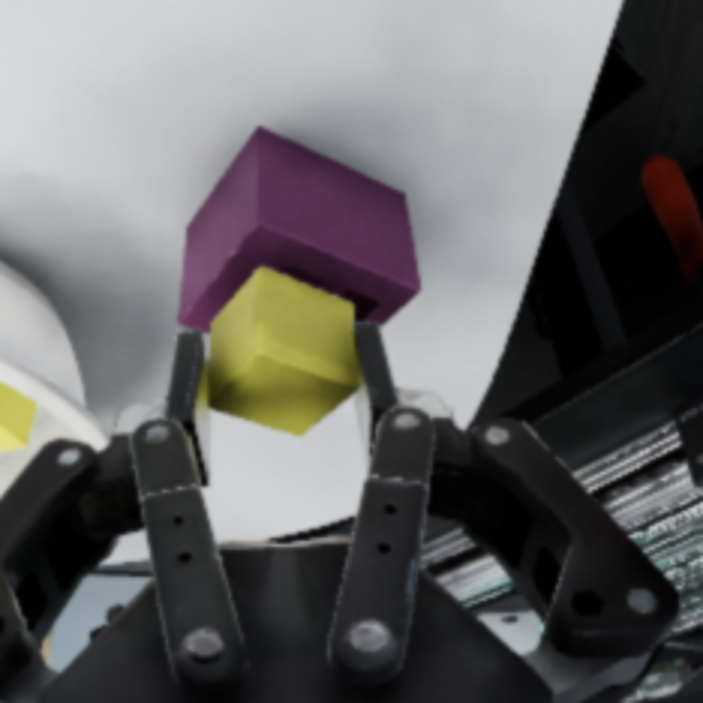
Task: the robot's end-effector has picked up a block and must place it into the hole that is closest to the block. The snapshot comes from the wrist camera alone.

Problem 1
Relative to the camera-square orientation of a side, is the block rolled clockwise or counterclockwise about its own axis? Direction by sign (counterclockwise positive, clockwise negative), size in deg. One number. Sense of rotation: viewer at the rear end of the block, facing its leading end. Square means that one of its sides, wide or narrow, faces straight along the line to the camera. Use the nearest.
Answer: -31
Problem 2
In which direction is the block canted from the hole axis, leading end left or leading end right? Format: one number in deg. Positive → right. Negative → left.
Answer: 1
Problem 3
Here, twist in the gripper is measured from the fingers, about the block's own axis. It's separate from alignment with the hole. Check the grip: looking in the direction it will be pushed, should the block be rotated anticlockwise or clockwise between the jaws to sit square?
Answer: It should be rotated anticlockwise between the jaws.
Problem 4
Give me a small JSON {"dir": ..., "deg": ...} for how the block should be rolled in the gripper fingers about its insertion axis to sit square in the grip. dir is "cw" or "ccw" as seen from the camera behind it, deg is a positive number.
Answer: {"dir": "ccw", "deg": 34}
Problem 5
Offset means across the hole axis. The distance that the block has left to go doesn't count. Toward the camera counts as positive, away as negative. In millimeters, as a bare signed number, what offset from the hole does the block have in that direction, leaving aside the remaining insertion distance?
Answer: 10
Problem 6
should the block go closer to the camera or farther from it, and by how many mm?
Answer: farther from the camera, 10 mm
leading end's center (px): [281, 311]
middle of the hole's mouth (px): [307, 313]
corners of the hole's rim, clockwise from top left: [287, 264], [381, 302], [324, 356], [235, 325]
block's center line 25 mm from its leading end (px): [281, 390]
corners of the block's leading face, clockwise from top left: [260, 262], [356, 301], [299, 354], [209, 321]
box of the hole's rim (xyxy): [235, 264, 381, 356]
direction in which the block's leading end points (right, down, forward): [0.02, -0.81, 0.58]
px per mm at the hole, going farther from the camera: 2.3
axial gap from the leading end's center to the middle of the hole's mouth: 7 mm
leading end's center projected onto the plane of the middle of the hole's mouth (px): [281, 290]
